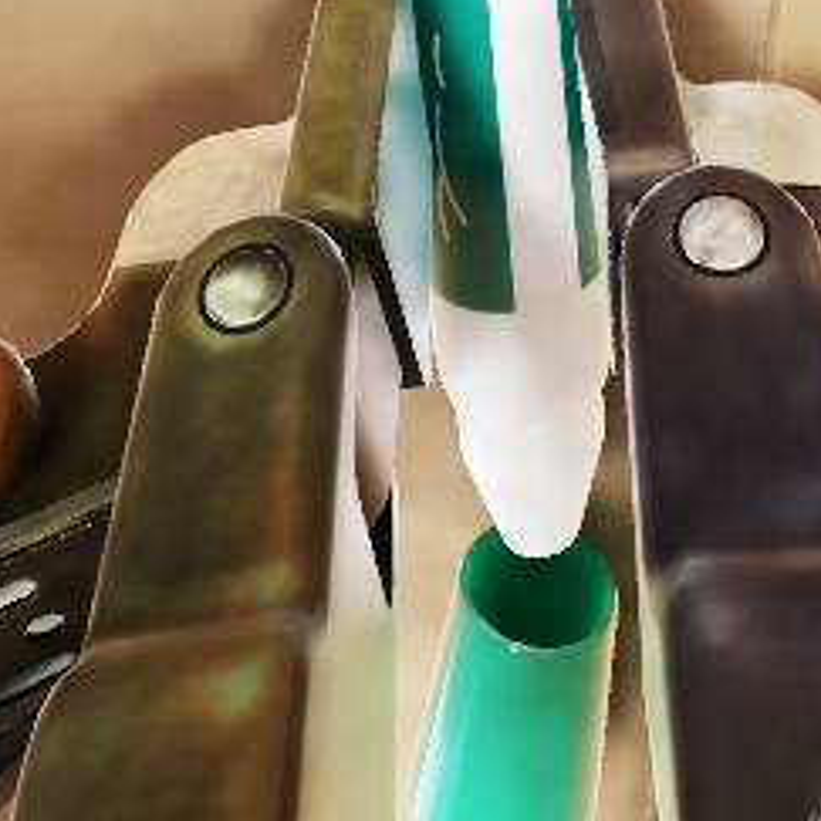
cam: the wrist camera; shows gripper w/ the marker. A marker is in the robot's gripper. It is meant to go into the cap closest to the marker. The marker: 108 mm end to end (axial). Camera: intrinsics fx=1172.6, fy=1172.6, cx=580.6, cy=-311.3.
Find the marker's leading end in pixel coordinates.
x=540, y=524
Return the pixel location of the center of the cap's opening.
x=538, y=581
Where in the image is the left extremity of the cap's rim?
x=466, y=564
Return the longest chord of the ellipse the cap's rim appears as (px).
149
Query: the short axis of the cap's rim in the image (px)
122
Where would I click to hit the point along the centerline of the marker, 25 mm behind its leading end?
x=520, y=291
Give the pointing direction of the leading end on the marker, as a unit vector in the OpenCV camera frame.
[0.08, 0.99, 0.10]
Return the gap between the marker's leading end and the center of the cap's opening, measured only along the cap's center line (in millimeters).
5
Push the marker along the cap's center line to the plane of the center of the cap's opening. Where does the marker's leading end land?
x=533, y=567
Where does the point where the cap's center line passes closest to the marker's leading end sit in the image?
x=545, y=537
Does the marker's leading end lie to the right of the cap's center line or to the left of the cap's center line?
Left
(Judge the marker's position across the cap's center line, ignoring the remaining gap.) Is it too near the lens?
No
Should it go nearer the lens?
Yes
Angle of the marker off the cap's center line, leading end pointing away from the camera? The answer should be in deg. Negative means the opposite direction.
2
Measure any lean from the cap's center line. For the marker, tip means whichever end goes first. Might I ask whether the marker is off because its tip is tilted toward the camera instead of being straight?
No
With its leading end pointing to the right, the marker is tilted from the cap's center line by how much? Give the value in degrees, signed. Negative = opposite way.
14
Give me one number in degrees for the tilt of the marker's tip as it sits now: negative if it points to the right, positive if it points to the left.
-14°
